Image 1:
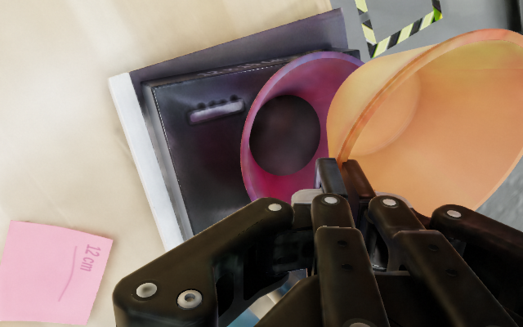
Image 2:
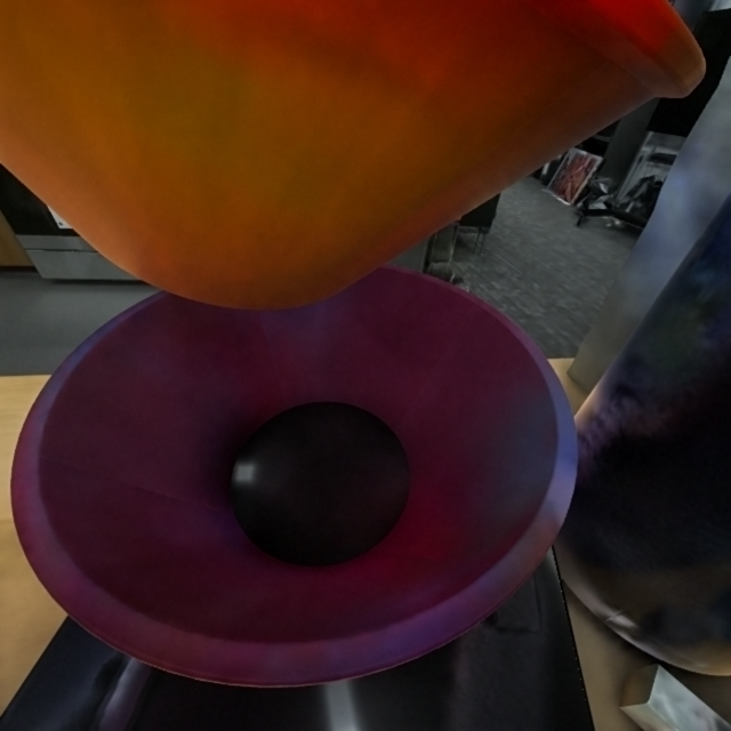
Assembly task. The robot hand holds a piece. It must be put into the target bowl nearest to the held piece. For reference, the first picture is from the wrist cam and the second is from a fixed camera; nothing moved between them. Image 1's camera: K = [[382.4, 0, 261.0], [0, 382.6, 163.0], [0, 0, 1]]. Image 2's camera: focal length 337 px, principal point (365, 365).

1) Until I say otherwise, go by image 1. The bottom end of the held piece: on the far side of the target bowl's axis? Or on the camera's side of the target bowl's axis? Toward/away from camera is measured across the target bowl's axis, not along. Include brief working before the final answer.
Image 1: leading end at (373, 108), target bowl at (326, 148)
Image 2: leading end at (237, 220), target bowl at (319, 358)
Let g be the gap along the axis, d the offset away from image 1's camera, and s the offset downward in image 1
s ≈ -29.1 mm
In image 1 it looks 19.2 mm out along the axis: 0.61 g + 0.79 d + 0.08 s = 19.2
In image 2 it looks -18.2 mm across the axis (right is positive): 0.63 d + 0.78 s = -18.2
Solving: g = 26.0 mm, d = 7.1 mm
Final answer: far side
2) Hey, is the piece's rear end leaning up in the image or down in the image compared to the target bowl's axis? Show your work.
Leading end at (373, 108)
50 mm back along its center line: (433, 151)
If it were straight, that would be at (447, 115)
The difference has a component of 37.7 px down in the image
At about 2.12 px/mm, that's 37.7 / 2.12 = 17.8 mm
Its rear end leans asin(17.8 / 50) = 21° that way, so its leading end points up in the image
Final answer: down
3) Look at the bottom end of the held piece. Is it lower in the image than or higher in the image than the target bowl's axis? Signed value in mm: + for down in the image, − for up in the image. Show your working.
Leading end at (373, 108), target bowl at (326, 148)
Gap along the axis ≈ 25.8 mm
Pushed straight in, it lands at (345, 105)
Its miss has a component of 45.5 px up in the image
Scale that way ≈ 1.56 px/mm
Offset = 45.5 / 1.56 = 29.2 mm
Final answer: -29.2
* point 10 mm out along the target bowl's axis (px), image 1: (336, 151)
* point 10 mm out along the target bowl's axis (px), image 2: (318, 325)
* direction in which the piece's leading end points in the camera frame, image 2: [-0.36, 0.57, 0.74]
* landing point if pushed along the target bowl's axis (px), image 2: (255, 309)
